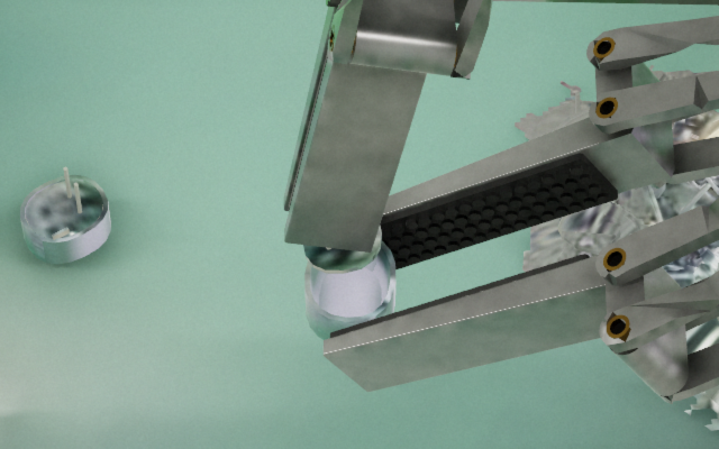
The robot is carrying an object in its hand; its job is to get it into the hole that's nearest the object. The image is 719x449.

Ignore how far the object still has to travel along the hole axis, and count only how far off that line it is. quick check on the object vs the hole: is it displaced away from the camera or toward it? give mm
away from the camera, 7.0 mm

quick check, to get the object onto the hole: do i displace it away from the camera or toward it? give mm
toward the camera, 7.0 mm

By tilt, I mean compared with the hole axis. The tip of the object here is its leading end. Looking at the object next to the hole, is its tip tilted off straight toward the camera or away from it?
Its tip is tilted off toward the camera.

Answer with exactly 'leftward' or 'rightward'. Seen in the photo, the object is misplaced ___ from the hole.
leftward

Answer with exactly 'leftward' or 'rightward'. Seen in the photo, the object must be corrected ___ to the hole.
rightward

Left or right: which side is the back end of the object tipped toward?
Left

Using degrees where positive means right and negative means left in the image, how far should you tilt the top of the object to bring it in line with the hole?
8°

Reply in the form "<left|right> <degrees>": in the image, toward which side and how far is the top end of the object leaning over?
left 8
